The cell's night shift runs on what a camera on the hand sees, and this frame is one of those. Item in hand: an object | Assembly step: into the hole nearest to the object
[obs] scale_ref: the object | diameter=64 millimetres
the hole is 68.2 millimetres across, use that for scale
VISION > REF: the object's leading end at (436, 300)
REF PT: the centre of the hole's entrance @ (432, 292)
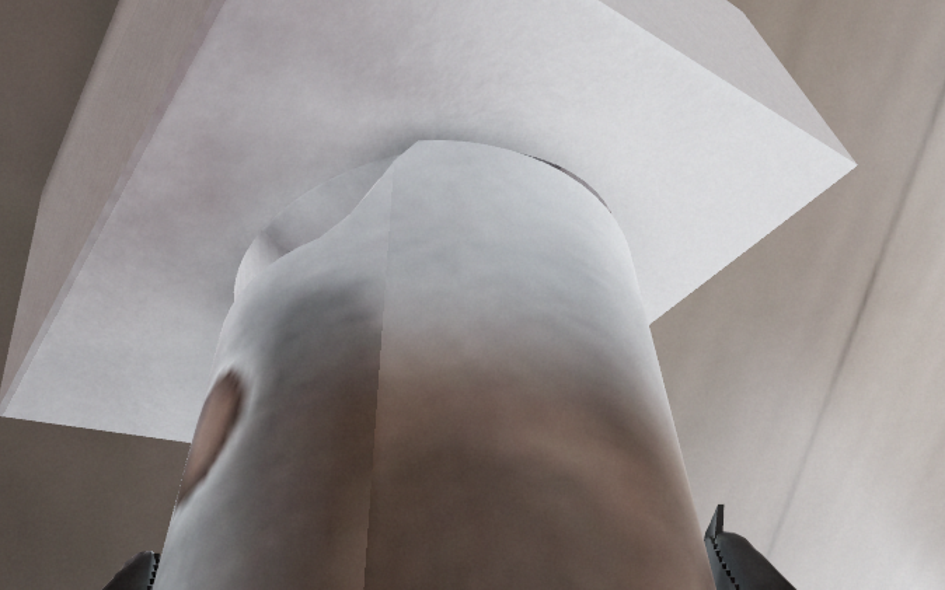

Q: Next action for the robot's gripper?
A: Tilt the object's rear end 9° right and 8° to the far side, pivoting on its leading end. Shift the object 7.4 mm to the far side. Then push it straight in.
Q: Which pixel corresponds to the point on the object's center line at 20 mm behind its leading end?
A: (436, 400)
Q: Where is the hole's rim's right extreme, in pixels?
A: (618, 252)
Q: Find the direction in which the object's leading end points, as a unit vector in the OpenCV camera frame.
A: [0.00, -0.69, 0.72]
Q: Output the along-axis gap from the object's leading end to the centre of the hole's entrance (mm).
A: 7.2
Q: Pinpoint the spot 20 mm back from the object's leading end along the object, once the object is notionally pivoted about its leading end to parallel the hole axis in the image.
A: (459, 406)
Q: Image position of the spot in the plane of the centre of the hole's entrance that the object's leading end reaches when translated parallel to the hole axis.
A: (429, 266)
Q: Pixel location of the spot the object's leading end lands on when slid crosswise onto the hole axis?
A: (439, 325)
